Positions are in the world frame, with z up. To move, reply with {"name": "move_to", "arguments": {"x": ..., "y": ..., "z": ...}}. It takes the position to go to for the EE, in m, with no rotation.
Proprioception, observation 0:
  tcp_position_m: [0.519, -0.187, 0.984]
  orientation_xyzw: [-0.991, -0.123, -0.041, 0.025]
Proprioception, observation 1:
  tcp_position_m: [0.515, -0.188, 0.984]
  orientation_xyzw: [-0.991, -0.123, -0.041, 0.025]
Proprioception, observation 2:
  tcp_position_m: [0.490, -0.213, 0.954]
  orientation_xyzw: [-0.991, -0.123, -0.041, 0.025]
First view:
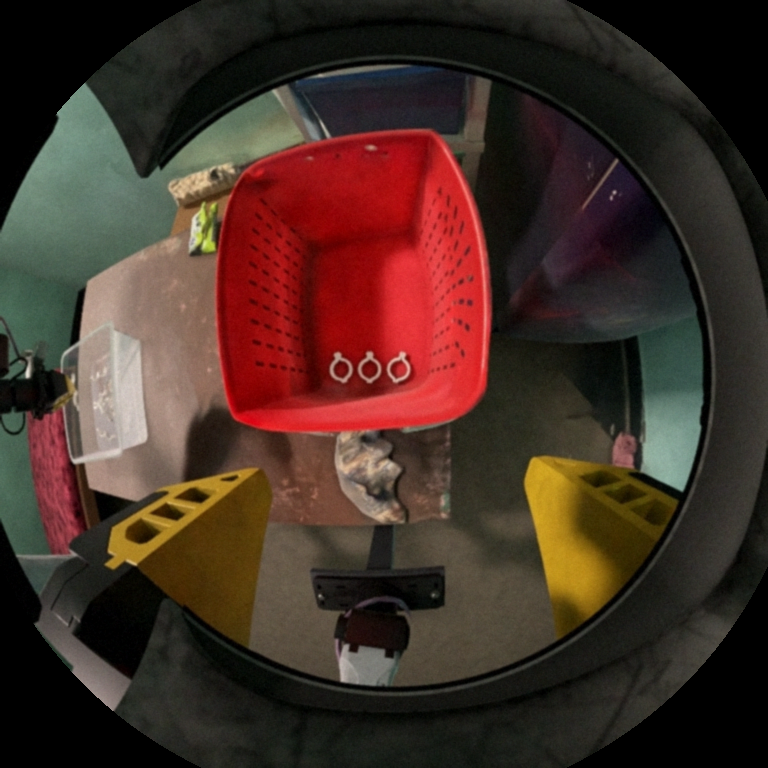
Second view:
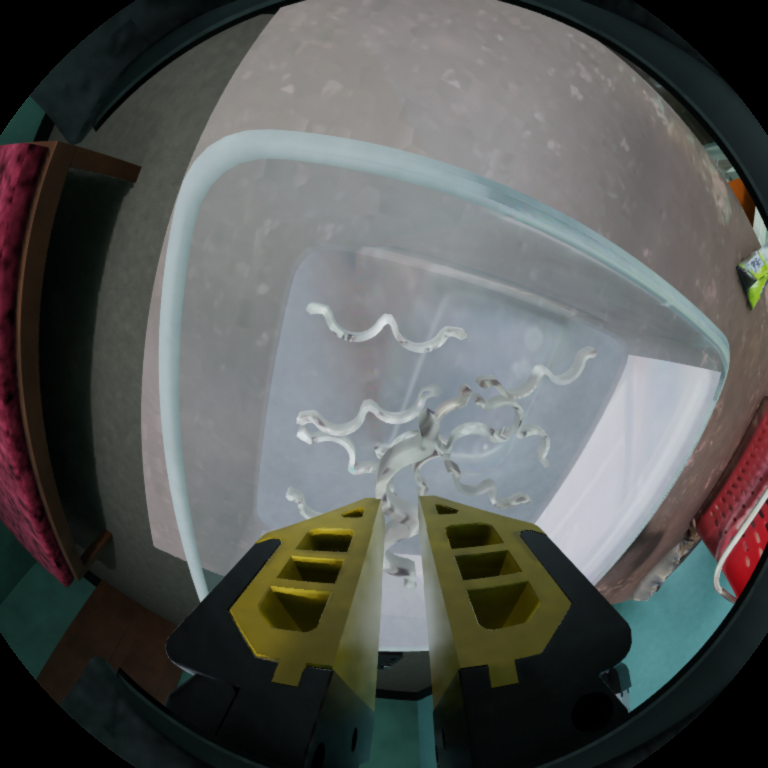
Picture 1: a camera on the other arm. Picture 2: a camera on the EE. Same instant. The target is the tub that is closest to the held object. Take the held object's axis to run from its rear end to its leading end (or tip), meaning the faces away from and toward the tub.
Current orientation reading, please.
[-0.991, -0.123, -0.041, 0.025]
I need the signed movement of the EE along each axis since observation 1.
[-0.025, -0.025, -0.030]
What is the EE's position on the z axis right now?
0.954 m
